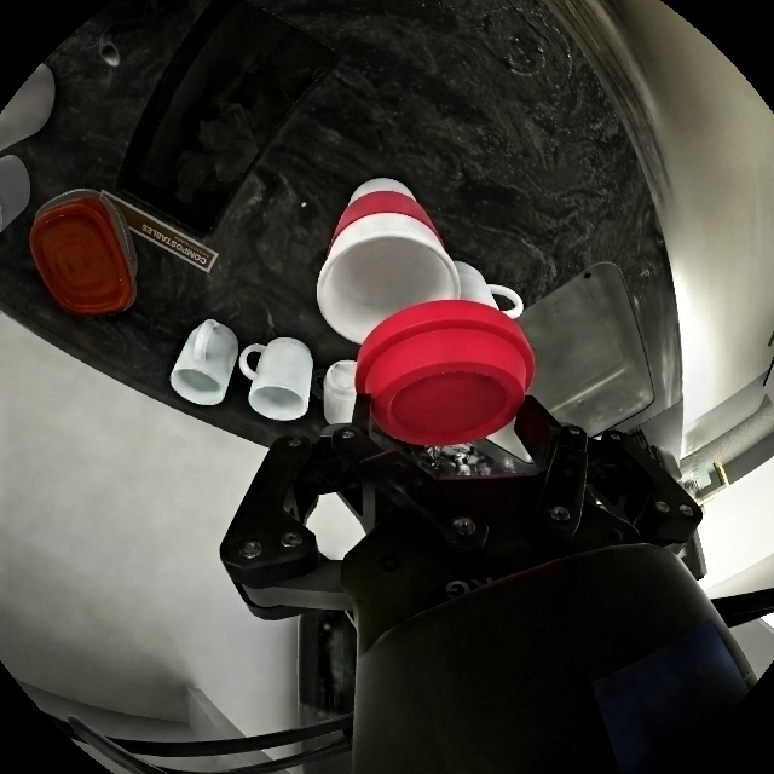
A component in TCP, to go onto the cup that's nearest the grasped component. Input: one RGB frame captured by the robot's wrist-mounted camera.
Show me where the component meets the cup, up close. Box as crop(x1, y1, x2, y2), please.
crop(260, 100, 610, 450)
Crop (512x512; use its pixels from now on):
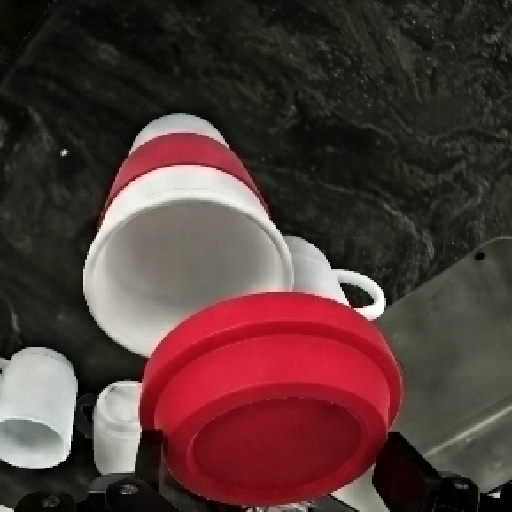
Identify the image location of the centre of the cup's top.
(189, 290)
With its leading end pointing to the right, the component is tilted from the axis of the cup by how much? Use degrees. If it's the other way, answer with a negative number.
+2
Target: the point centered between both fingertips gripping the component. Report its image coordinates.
(270, 444)
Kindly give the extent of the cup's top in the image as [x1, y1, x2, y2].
[83, 195, 293, 364]
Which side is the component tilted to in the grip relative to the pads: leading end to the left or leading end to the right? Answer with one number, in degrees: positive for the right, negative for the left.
0
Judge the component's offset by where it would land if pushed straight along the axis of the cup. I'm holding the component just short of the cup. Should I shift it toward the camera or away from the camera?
I should shift it toward the camera.
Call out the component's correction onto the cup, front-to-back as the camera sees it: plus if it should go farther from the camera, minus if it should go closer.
-15.9 mm
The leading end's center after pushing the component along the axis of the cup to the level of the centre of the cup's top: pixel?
(252, 310)
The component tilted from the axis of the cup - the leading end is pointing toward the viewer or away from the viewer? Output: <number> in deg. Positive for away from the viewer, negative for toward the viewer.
-1
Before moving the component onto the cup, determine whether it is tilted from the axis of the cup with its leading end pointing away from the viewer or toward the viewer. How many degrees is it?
Toward, 1°
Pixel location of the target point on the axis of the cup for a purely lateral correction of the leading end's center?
(194, 370)
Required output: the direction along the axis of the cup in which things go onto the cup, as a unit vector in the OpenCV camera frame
[-0.04, -0.78, 0.62]
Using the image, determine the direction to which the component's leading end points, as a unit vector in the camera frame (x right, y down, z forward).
[0.00, -0.80, 0.60]
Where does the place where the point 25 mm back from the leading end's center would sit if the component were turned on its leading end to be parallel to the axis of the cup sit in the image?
(279, 444)
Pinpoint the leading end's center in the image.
(269, 390)
